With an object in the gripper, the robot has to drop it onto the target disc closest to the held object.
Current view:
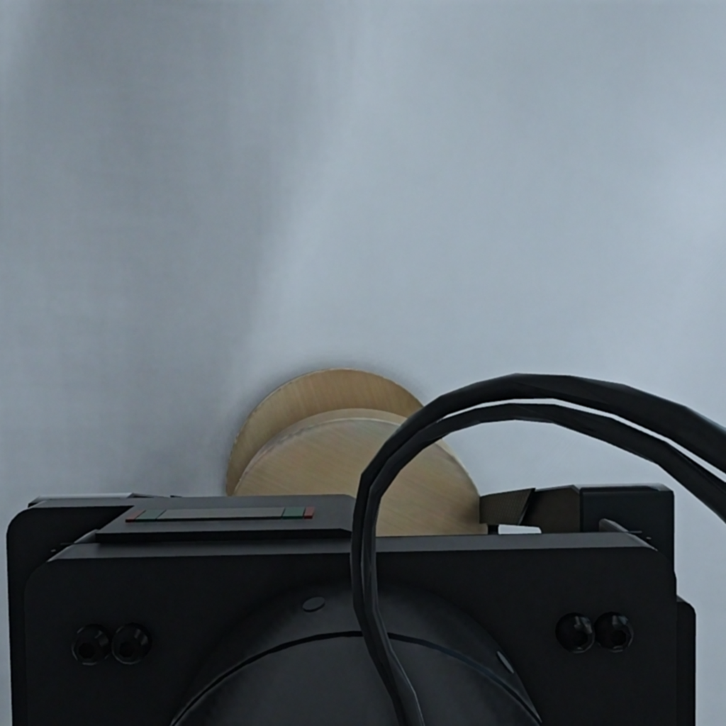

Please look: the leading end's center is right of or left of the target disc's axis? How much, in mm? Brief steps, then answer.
Leading end at (355, 527), target disc at (343, 482)
Gap along the axis ≈ 18.8 mm
Pushed straight on, it lands at (346, 510)
Its miss has a component of 2.9 px right
Scale that way ≈ 2.45 px/mm
Offset = 2.9 / 2.45 = 1.2 mm
So: right, 1.2 mm
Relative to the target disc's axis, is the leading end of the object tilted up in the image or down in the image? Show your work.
Leading end at (355, 527)
10 mm back along its center line: (356, 543)
If it were straight, that would be at (362, 538)
The difference has a component of 5.0 px down in the image
At about 2.87 px/mm, that's 5.0 / 2.87 = 1.7 mm
Its back end leans asin(1.7 / 10) = 10° that way, so its leading end points up in the image
So: up
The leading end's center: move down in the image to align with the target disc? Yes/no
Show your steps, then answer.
Leading end at (355, 527), target disc at (343, 482)
Gap along the axis ≈ 18.8 mm
Pushed straight on, it lands at (346, 510)
Its miss has a component of 29.0 px down in the image
Scale that way ≈ 2.46 px/mm
Offset = 29.0 / 2.46 = 11.8 mm
So: no
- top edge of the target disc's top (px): (343, 368)
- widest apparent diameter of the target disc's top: 232 px
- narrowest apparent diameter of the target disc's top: 216 px
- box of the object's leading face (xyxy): [231, 408, 479, 635]
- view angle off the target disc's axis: 19 deg
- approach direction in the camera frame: [-0.22, -0.03, 0.97]
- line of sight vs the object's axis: 30 deg
